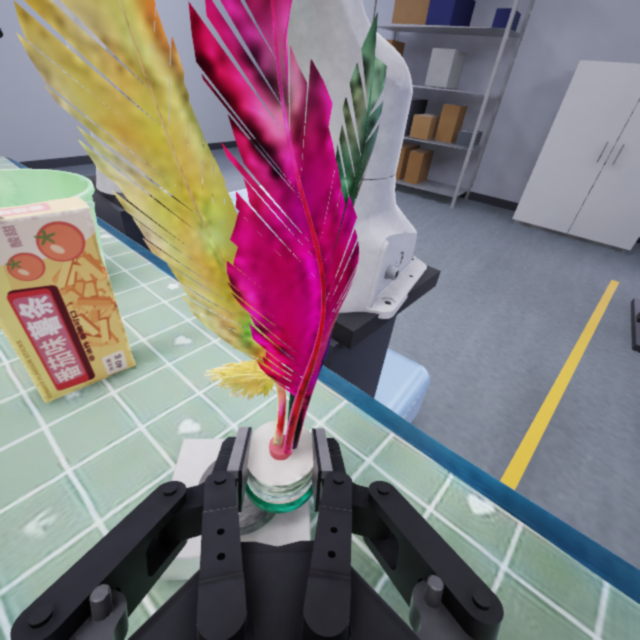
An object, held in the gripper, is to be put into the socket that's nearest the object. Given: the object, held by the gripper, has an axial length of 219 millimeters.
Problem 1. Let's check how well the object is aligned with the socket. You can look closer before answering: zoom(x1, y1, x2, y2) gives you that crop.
zoom(110, 210, 450, 550)
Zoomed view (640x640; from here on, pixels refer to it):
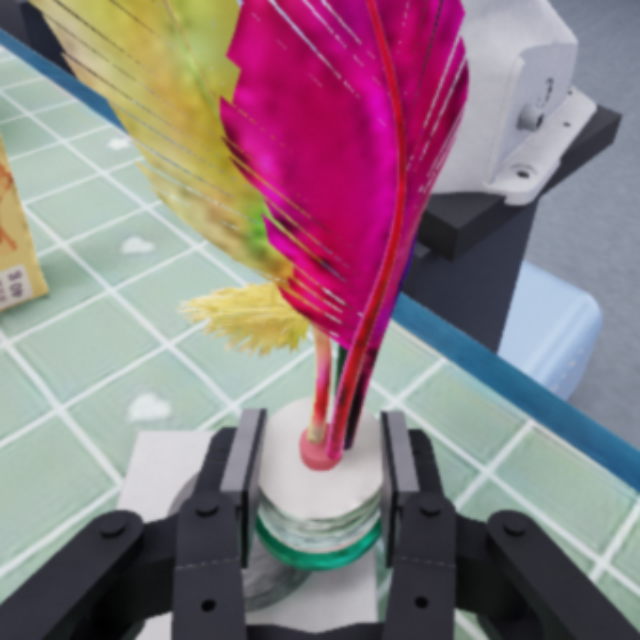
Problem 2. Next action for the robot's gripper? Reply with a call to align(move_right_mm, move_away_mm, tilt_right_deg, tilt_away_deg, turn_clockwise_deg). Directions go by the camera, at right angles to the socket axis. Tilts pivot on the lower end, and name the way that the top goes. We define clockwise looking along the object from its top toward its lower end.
align(-22.6, 4.2, 1, 1, 0)
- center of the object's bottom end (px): [321, 498]
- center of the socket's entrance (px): [247, 523]
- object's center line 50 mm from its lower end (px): [321, 396]
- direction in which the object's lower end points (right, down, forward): [-0.07, 0.80, 0.60]
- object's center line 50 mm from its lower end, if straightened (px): [325, 393]
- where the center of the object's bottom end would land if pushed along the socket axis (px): [320, 527]
